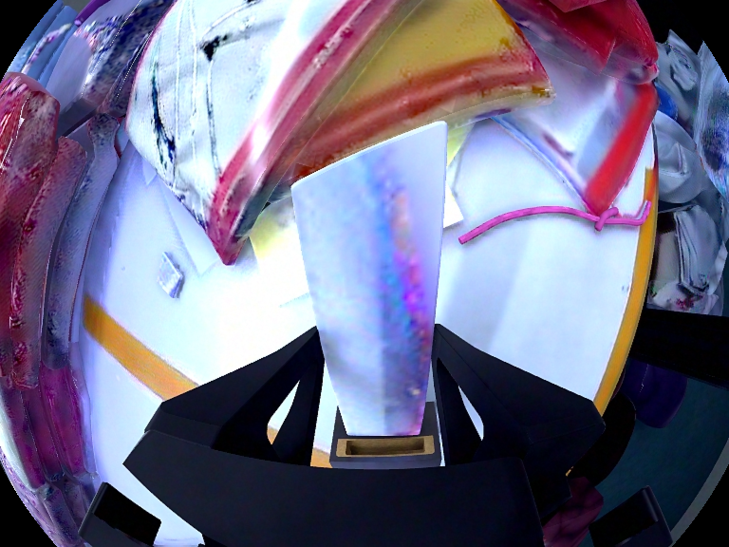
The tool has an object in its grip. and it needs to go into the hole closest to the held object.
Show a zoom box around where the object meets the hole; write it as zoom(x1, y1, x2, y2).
zoom(200, 107, 640, 547)
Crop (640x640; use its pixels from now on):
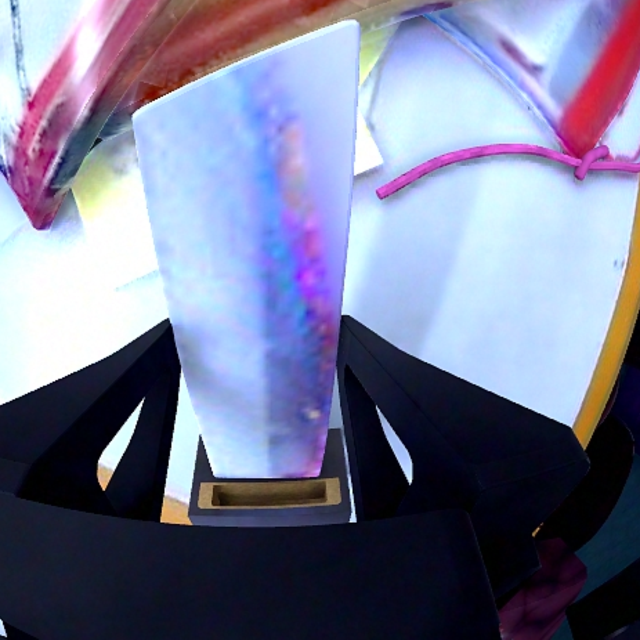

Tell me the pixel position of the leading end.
(266, 472)

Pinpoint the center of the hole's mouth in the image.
(268, 495)

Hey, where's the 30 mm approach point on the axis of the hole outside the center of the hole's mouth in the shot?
(263, 459)

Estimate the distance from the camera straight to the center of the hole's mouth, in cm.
17.9 cm

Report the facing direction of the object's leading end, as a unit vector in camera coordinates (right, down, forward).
[0.05, 0.88, 0.48]

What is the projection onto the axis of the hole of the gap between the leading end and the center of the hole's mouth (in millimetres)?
8.3

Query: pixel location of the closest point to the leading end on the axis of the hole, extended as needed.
(267, 486)

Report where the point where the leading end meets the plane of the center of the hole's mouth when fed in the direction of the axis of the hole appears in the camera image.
(268, 481)

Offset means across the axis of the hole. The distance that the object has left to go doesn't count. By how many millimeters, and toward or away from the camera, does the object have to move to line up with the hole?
6.8 mm toward the camera.

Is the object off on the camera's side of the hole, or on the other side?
the other side

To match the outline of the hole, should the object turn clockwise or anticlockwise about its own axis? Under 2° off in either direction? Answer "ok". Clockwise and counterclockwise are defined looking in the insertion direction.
ok

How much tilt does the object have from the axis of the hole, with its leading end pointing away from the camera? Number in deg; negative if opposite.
0

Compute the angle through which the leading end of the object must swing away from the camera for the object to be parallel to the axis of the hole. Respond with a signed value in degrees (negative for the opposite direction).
0

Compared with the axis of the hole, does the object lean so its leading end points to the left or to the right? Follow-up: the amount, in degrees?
4° left

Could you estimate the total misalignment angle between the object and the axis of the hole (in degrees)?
4
